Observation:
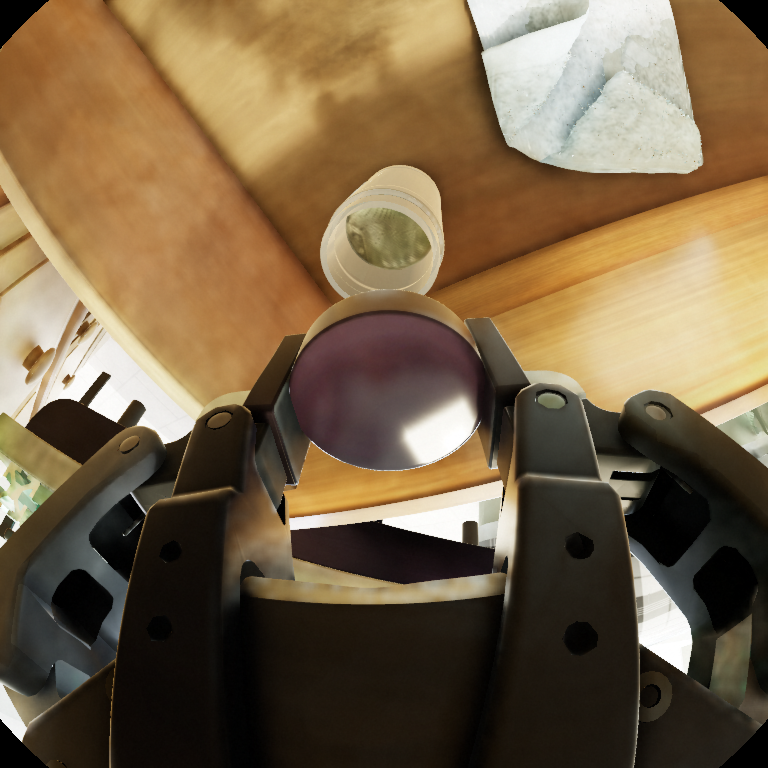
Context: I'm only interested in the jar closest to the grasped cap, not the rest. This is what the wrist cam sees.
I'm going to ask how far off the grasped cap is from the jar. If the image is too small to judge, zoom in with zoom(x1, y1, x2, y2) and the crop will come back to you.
zoom(180, 130, 550, 500)
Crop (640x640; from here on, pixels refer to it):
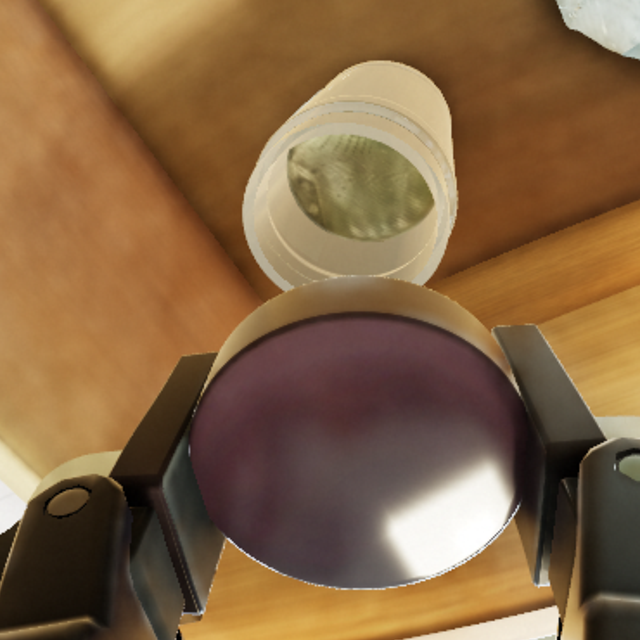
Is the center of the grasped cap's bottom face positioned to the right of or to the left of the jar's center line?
right
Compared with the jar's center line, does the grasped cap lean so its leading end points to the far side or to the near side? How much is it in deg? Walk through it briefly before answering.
Leading end at [361, 423]
10 mm back along its center line: [360, 467]
If it were straight, that would be at [352, 474]
The difference has a component of 7.5 px to the near side
At about 5.5 px/mm, that's 7.5 / 5.5 = 1.4 mm
Its rear end leans asin(1.4 / 10) = 8° that way, so its leading end points to the far side
=> far side, 8 degrees
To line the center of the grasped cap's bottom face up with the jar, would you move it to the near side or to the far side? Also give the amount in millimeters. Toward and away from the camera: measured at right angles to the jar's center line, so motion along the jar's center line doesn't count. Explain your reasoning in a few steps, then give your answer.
Leading end at [361, 423], jar at [344, 223]
Gap along the axis ≈ 40.0 mm
Pushed straight on, it lands at [382, 288]
Its miss has a component of 54.3 px to the far side
Scale that way ≈ 4.74 px/mm
Offset = 54.3 / 4.74 = 11.5 mm
=> near side, 11.5 mm
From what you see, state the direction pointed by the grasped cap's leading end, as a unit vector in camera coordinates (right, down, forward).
[0.02, -0.58, 0.81]
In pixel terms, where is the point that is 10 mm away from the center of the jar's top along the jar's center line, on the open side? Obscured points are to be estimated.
[336, 245]
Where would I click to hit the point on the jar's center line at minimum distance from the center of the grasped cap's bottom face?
[304, 341]
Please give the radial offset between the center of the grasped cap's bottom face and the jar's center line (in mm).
15.1 mm
